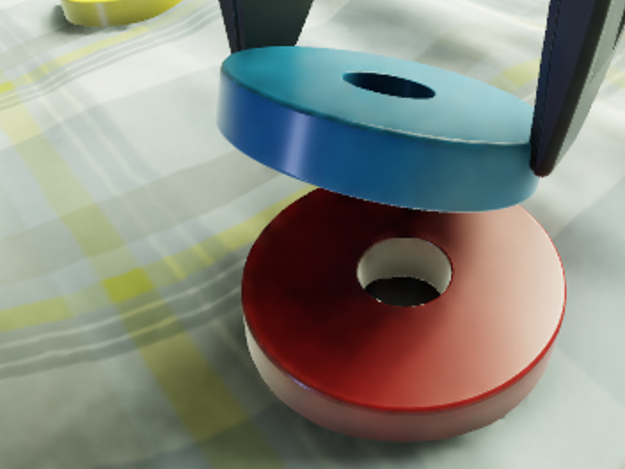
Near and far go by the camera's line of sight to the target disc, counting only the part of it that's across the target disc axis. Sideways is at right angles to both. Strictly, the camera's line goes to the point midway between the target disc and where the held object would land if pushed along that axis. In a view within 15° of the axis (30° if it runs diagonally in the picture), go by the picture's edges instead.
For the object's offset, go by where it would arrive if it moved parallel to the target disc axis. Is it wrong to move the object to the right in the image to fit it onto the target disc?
No
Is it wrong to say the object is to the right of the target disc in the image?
Yes
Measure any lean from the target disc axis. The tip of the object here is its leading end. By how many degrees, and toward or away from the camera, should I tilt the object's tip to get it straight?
18 degrees, away from the camera.
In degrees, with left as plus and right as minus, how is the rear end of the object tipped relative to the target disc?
-12°
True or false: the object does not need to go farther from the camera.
True
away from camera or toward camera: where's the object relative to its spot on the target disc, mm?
away from camera, 11.2 mm
